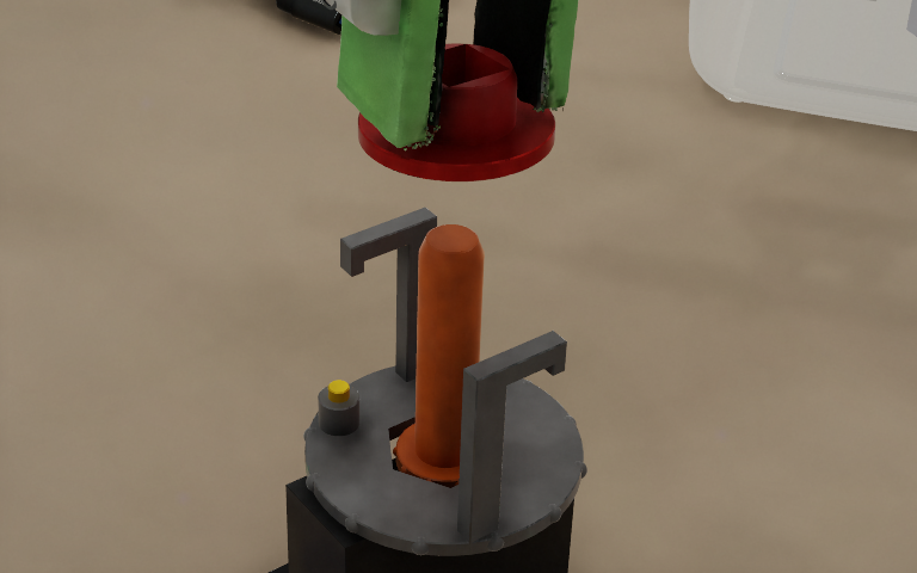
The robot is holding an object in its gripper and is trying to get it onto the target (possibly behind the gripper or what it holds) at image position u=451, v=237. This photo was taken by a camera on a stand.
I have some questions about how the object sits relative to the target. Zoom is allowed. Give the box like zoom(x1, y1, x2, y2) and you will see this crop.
zoom(290, 20, 590, 320)
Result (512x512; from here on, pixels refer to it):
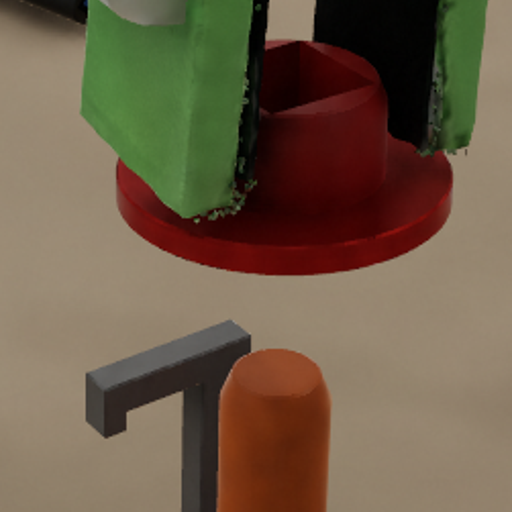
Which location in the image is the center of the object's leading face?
(284, 199)
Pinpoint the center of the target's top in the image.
(276, 371)
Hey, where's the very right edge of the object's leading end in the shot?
(452, 203)
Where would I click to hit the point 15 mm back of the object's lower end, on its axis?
(286, 84)
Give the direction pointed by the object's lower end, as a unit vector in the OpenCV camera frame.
[-0.02, 0.85, 0.52]
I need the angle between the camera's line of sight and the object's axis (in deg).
63 degrees
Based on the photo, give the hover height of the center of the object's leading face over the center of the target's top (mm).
25 mm
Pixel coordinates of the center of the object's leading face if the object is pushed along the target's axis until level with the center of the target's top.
(278, 373)
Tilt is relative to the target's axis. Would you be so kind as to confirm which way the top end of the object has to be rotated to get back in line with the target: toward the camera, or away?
Toward
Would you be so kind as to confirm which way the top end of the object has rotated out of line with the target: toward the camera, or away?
Away
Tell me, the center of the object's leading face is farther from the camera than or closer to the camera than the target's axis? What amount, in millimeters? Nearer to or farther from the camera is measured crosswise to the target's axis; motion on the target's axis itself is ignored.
0 mm
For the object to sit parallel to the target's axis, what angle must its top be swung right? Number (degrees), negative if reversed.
1
